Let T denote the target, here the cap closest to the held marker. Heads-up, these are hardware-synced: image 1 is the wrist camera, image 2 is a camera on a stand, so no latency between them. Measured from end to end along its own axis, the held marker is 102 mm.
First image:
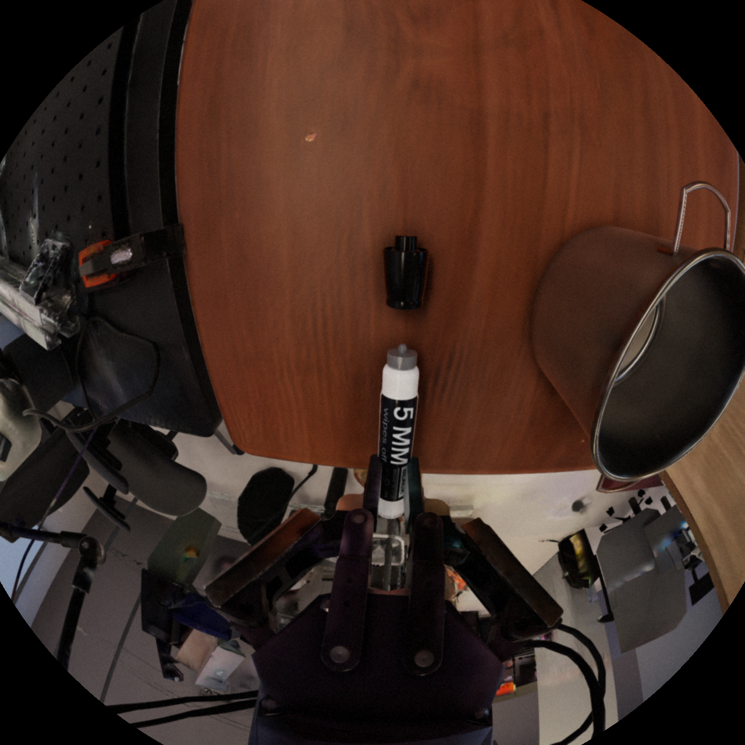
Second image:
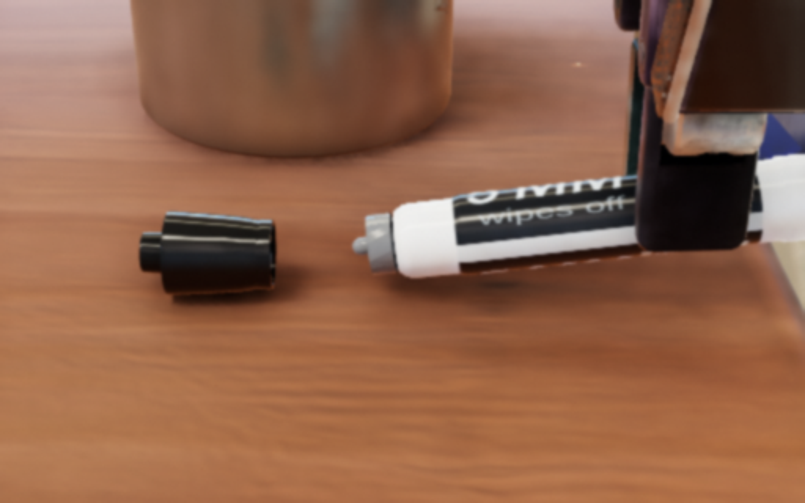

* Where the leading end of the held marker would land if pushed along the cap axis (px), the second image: (273, 245)
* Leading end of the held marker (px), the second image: (352, 247)
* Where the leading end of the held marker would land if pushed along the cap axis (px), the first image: (404, 305)
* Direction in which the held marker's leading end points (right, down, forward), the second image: [-0.99, 0.11, 0.08]
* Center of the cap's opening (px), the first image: (404, 304)
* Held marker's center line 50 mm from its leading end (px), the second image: (581, 221)
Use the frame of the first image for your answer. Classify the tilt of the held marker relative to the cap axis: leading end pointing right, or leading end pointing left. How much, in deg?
Right, 1 deg
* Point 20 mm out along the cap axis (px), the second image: (364, 256)
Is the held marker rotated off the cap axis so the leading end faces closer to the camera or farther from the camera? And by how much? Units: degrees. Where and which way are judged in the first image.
Farther, 9 deg
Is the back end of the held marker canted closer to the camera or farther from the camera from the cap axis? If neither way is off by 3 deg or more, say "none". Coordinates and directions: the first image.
Closer
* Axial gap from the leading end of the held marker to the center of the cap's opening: 17.3 mm
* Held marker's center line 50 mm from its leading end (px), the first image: (396, 439)
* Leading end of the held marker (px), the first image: (402, 343)
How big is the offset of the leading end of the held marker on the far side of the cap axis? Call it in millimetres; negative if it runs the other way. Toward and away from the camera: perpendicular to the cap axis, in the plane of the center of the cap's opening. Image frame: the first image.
-2.2
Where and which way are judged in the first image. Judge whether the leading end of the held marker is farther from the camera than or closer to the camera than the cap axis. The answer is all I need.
Closer
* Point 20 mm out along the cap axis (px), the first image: (402, 347)
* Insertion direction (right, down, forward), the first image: [-0.01, -0.85, -0.52]
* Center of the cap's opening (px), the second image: (273, 254)
